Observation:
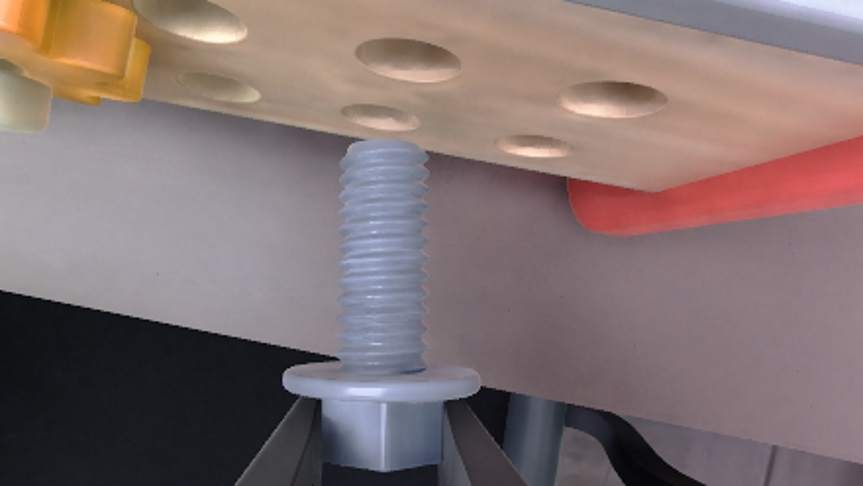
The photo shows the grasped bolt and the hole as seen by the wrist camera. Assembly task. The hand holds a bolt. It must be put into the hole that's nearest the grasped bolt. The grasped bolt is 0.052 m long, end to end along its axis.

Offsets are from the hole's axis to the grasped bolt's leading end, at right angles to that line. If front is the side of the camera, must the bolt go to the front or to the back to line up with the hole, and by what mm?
To the front, 12 mm.
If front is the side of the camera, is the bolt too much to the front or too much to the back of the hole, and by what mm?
Too much to the back, 12 mm.
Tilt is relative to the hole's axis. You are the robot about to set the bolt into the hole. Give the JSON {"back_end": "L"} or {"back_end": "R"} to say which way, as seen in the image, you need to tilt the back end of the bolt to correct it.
{"back_end": "L"}
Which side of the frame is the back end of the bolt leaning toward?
Right
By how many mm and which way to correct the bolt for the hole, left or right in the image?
1 mm right
